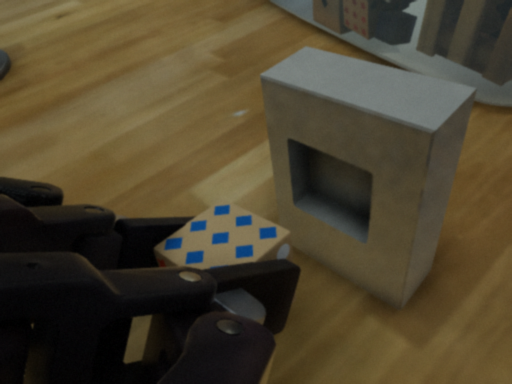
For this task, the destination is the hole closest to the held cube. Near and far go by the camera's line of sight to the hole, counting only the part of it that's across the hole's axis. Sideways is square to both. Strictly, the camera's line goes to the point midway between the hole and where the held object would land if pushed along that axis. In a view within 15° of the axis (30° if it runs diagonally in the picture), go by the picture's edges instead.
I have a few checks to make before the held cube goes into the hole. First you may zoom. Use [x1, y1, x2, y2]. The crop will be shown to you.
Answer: [190, 70, 460, 340]
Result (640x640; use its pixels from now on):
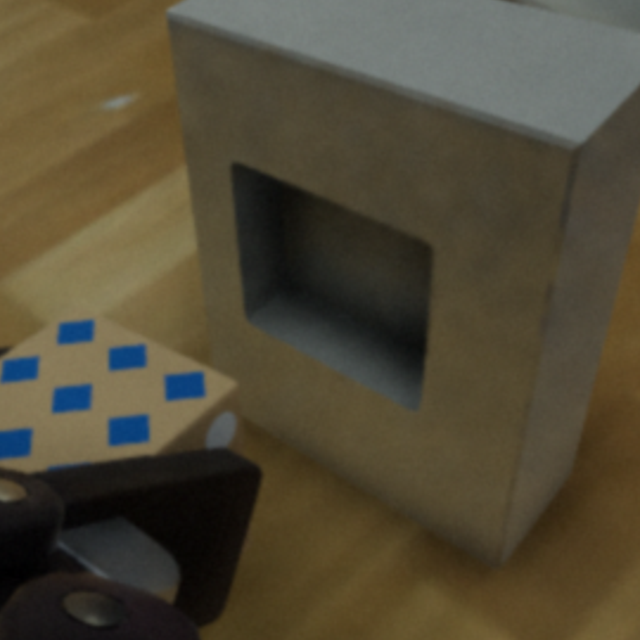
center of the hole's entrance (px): (326, 288)
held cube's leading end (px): (170, 420)
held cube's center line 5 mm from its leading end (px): (145, 440)
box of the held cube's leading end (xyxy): [83, 299, 258, 543]
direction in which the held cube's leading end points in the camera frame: [0.70, -0.47, 0.54]
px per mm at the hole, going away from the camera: 4.0
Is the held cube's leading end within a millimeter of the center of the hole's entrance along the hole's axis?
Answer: no
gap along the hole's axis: 28.9 mm
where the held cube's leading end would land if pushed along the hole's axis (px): (295, 306)
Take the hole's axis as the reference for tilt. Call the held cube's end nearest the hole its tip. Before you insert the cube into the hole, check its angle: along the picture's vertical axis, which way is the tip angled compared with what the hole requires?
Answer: Down
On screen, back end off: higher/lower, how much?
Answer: Higher, 4°
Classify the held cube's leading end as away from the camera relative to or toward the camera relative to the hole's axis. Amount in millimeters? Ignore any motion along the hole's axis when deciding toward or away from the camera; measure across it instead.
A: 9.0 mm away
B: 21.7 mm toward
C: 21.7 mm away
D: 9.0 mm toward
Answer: A
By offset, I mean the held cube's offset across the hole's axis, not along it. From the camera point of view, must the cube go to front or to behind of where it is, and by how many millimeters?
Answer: To front, 9.0 mm
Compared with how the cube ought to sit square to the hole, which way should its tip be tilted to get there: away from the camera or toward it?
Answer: Toward it
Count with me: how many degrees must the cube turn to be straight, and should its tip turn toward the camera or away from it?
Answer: 5 degrees, toward the camera.
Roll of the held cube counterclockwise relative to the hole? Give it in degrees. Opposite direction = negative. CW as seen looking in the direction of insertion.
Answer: +5
